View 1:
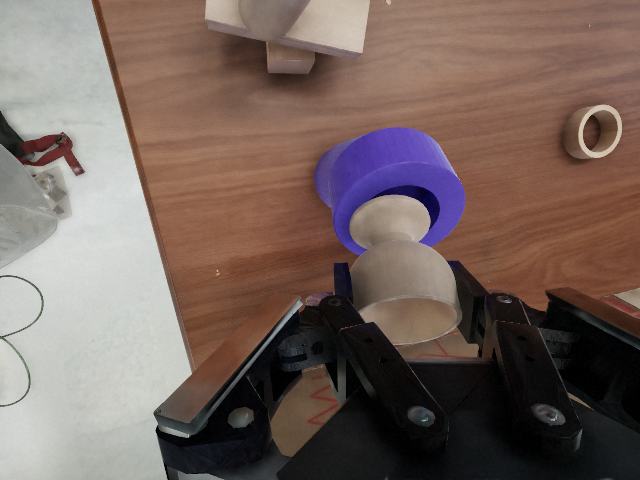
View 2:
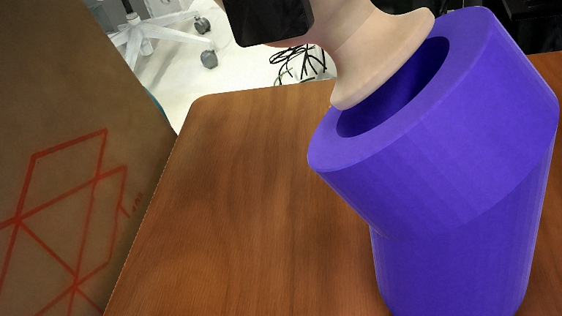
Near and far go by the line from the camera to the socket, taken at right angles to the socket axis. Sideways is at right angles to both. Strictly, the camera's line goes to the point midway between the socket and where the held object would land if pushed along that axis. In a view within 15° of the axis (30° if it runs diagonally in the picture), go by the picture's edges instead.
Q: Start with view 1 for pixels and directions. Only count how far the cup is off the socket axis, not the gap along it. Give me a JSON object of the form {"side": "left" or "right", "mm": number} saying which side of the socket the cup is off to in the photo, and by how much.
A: {"side": "left", "mm": 5.8}

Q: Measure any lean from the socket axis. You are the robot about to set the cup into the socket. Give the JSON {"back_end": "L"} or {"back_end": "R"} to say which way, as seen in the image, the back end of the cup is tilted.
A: {"back_end": "L"}

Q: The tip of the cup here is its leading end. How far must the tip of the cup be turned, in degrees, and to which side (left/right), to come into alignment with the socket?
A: 6 degrees, left

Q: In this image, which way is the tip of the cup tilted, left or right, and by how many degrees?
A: Right, 6 degrees

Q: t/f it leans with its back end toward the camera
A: false

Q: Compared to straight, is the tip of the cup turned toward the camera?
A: Yes

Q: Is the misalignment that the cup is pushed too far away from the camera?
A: No
